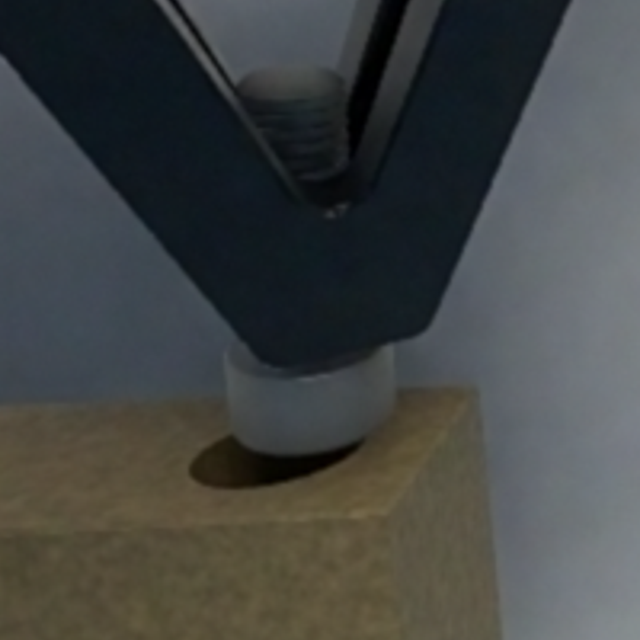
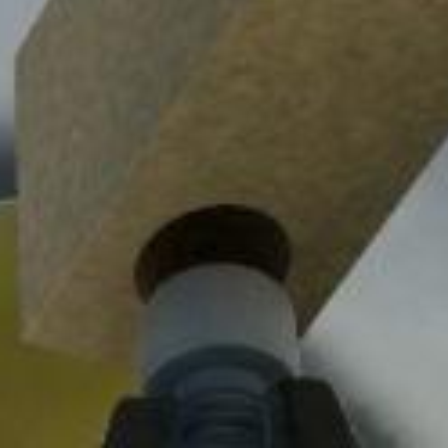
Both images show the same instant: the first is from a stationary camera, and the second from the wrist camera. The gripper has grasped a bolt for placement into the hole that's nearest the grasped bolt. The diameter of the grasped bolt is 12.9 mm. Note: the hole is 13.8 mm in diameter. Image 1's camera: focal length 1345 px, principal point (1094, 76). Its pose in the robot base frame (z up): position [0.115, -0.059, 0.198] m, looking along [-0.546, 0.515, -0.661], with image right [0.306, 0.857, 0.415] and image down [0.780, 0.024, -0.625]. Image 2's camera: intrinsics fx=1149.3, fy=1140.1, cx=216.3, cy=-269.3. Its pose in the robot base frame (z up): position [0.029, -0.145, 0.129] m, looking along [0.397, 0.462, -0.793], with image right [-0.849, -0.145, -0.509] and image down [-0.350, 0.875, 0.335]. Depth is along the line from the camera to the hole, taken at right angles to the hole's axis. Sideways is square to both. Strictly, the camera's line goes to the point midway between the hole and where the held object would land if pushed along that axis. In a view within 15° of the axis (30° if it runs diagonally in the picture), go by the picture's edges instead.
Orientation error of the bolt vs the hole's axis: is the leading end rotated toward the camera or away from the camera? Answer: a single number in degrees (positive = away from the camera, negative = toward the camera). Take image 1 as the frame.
8

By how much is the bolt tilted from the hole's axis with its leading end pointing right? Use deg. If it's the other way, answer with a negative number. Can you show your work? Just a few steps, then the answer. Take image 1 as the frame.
Leading end at (315, 417)
30 mm back along its center line: (292, 110)
If it were straight, that would be at (276, 97)
The difference has a component of 13.9 px right
At about 13.65 px/mm, that's 13.9 / 13.65 = 1.0 mm
Its rear end leans asin(1.0 / 30) = 2° that way, so its leading end points left
=> -2

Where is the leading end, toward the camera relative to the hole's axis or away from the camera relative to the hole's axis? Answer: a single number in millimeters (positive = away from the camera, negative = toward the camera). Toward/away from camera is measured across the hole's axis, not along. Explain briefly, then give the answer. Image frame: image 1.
Image 1: leading end at (315, 417), hole at (280, 450)
Image 2: leading end at (217, 314), hole at (213, 266)
Let g be the gap along the axis, d the offset away from image 1's camera, and s the offset to the right in image 1
s ≈ 3.0 mm
In image 1 it looks 2.2 mm out along the axis: 0.91 g + 0.41 d = 2.2
In image 2 it looks -0.6 mm across the axis (right is positive): 0.97 d - 0.24 s = -0.6
Solving: g = 2.4 mm, d = 0.1 mm
=> 0.1
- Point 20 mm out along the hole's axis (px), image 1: (253, 239)
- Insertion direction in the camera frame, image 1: [-0.01, 0.98, 0.21]
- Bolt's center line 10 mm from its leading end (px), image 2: (222, 425)
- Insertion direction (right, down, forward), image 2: [-0.18, -0.37, 0.91]
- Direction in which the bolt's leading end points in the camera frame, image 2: [-0.04, -0.39, 0.92]
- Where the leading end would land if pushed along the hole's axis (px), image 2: (212, 292)
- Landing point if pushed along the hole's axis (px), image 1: (318, 440)

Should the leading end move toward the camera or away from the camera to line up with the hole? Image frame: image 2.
Toward

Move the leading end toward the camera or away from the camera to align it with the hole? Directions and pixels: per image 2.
Toward
